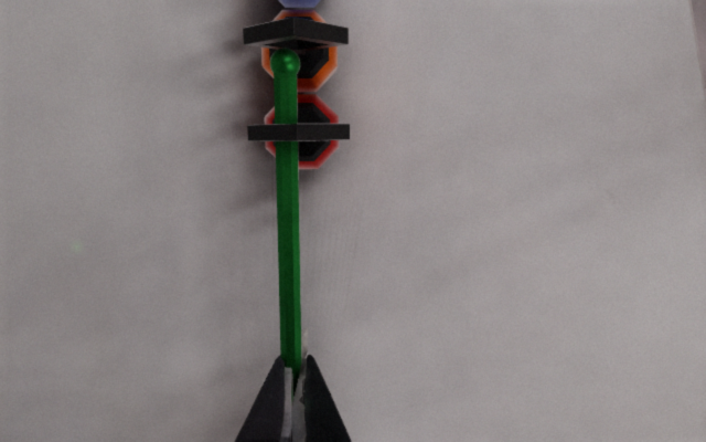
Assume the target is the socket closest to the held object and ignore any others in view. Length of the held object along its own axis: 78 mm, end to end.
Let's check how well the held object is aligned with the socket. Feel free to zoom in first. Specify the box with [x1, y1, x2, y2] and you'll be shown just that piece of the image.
[190, 10, 400, 220]
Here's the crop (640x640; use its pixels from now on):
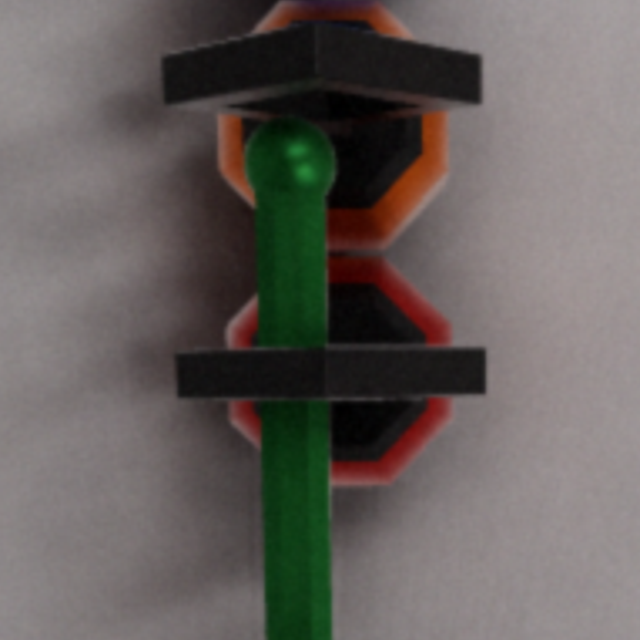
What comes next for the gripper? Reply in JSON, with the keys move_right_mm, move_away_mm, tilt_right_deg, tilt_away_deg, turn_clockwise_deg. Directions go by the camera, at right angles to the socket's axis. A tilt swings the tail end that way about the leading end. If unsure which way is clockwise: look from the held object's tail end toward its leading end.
{"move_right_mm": 2.1, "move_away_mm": 2.9, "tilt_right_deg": 1, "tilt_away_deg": 0, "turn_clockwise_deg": 0}
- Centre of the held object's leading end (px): (288, 116)
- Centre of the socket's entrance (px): (323, 105)
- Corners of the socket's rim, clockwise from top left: (223, 105), (319, 87), (423, 104), (327, 120)
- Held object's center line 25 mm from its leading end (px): (298, 547)
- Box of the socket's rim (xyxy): [223, 87, 423, 120]
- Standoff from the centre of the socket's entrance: 1 mm
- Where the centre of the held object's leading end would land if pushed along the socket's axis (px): (288, 96)
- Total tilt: 1 deg
